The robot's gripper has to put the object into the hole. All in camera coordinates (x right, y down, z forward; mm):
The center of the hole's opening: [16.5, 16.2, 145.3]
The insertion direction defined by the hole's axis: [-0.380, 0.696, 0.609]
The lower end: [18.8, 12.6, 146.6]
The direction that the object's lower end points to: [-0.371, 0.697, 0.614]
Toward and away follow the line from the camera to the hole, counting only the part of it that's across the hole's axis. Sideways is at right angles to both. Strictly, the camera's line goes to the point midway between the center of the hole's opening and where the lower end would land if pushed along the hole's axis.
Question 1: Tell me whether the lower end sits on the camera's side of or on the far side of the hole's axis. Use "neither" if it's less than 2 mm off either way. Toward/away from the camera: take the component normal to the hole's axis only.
far side
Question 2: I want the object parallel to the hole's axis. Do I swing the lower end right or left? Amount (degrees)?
0°
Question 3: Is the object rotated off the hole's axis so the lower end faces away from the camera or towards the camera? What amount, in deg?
0°
